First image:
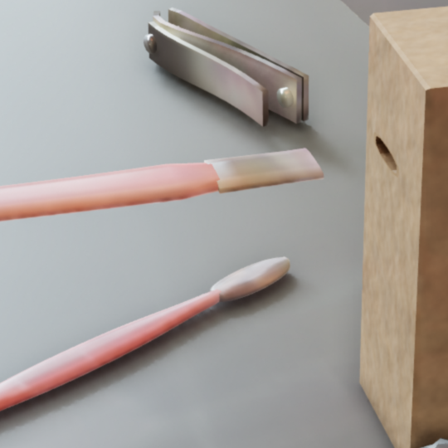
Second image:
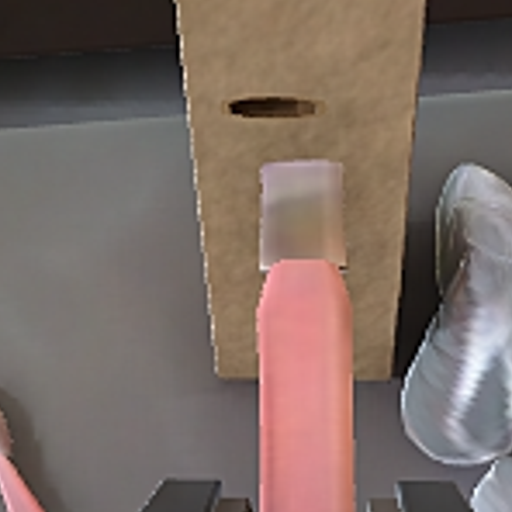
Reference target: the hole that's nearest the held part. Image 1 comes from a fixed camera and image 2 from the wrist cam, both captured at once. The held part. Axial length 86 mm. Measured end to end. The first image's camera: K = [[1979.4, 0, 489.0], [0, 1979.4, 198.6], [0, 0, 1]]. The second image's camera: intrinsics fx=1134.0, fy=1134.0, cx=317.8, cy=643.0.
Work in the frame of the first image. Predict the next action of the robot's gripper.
Move the held part 0.004 m away from the viewer. Then guide it straight in.
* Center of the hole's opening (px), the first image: (386, 154)
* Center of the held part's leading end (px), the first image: (314, 163)
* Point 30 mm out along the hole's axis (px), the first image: (176, 178)
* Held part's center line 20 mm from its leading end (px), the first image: (172, 181)
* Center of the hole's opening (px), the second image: (273, 108)
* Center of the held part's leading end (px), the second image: (302, 166)
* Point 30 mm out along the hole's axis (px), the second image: (266, 311)
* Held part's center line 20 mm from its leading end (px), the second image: (304, 309)
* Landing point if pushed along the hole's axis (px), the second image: (303, 94)
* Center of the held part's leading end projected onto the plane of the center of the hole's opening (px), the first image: (393, 154)
